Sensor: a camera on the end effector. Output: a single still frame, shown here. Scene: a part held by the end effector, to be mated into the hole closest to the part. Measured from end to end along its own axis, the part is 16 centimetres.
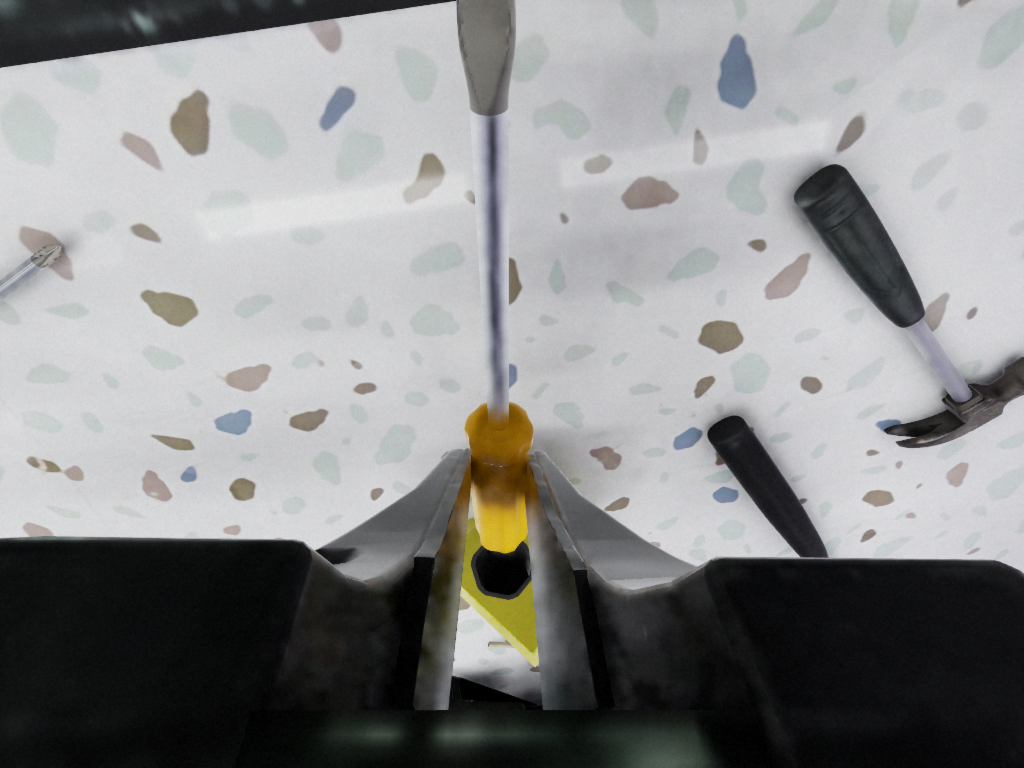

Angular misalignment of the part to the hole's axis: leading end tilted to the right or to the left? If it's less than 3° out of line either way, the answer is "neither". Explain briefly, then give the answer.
Leading end at (501, 530)
50 mm back along its center line: (500, 458)
If it were straight, that would be at (488, 470)
The difference has a component of 13.9 px to the right
At about 3.74 px/mm, that's 13.9 / 3.74 = 3.7 mm
Its back end leans asin(3.7 / 50) = 4° that way, so its leading end points to the left
Final answer: left

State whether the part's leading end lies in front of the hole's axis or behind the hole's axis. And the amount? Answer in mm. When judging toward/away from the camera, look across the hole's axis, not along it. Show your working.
Leading end at (501, 530), hole at (502, 566)
Gap along the axis ≈ 33.9 mm
Pushed straight in, it lands at (507, 556)
Its miss has a component of 7.6 px away from the viewer
Scale that way ≈ 2.55 px/mm
Offset = 7.6 / 2.55 = 3.0 mm
Final answer: 3.0 mm behind

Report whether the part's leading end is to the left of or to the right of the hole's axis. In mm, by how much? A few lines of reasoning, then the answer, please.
Leading end at (501, 530), hole at (502, 566)
Gap along the axis ≈ 33.9 mm
Pushed straight in, it lands at (507, 556)
Its miss has a component of 7.0 px to the right
Scale that way ≈ 2.52 px/mm
Offset = 7.0 / 2.52 = 2.8 mm
Final answer: 2.8 mm right

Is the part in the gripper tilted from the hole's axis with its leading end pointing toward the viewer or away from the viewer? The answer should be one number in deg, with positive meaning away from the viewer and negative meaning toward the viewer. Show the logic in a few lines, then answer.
Leading end at (501, 530)
50 mm back along its center line: (500, 458)
If it were straight, that would be at (488, 470)
The difference has a component of 9.4 px away from the viewer
At about 3.41 px/mm, that's 9.4 / 3.41 = 2.8 mm
Its back end leans asin(2.8 / 50) = 3° that way, so its leading end points toward the viewer
Final answer: -3
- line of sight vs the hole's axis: 15°
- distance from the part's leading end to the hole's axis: 4.1 mm
